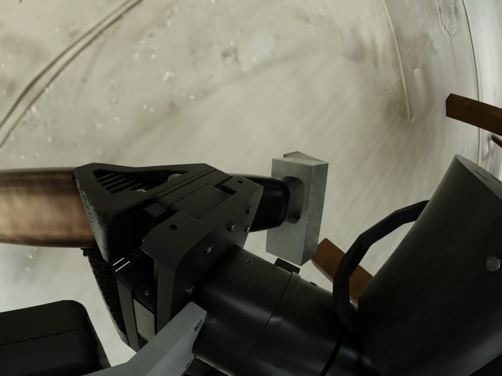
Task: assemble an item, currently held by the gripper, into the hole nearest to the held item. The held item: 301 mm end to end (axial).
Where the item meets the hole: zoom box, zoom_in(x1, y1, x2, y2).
zoom_in(240, 170, 340, 270)
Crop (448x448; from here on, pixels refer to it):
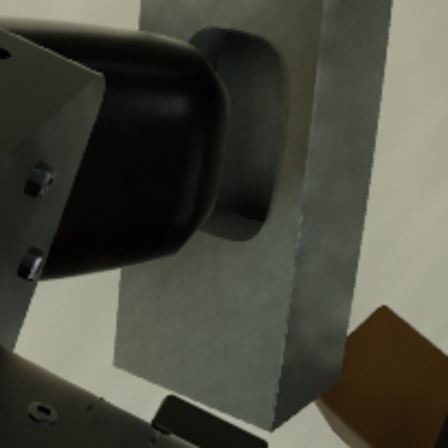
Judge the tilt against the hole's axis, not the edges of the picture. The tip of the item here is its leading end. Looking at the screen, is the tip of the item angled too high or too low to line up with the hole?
Too low
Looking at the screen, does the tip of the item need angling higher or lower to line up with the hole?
Higher
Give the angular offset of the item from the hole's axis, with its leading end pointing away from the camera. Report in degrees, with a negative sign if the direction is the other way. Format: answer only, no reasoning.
-17
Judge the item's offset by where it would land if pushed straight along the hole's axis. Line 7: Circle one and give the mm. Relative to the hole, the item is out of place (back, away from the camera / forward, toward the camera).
Forward, toward the camera, 2 mm
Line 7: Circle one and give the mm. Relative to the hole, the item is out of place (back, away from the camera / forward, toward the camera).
Forward, toward the camera, 2 mm
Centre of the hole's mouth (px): (225, 135)
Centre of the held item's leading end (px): (204, 146)
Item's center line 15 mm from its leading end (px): (136, 149)
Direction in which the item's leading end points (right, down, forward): [0.88, 0.00, 0.47]
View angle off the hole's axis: 35 degrees
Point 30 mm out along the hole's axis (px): (131, 167)
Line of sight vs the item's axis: 54 degrees
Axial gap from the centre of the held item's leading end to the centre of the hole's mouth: 11 mm
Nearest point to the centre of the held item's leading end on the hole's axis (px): (194, 146)
